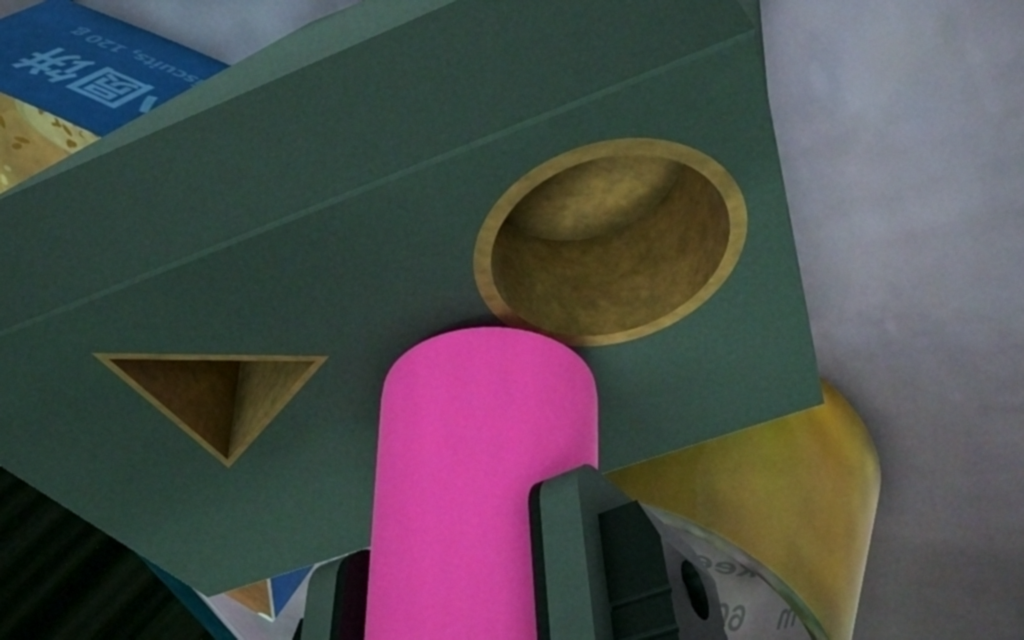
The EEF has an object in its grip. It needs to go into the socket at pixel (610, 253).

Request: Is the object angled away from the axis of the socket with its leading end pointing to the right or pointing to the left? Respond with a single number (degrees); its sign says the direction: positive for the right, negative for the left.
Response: 6.0
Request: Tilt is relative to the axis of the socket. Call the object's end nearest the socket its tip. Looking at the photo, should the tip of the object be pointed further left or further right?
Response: It should be pointed further left.
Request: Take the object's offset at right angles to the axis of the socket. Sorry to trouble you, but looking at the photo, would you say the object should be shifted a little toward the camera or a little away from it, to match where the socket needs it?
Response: toward
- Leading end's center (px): (489, 397)
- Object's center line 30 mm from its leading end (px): (489, 587)
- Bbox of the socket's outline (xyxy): [491, 154, 729, 335]
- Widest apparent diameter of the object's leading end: 213 px
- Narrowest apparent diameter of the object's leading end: 130 px
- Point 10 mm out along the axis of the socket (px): (626, 305)
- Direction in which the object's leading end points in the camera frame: [-0.02, -0.73, 0.68]
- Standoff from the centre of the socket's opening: 5.7 mm
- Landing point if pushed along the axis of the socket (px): (485, 369)
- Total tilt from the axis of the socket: 6.0 degrees
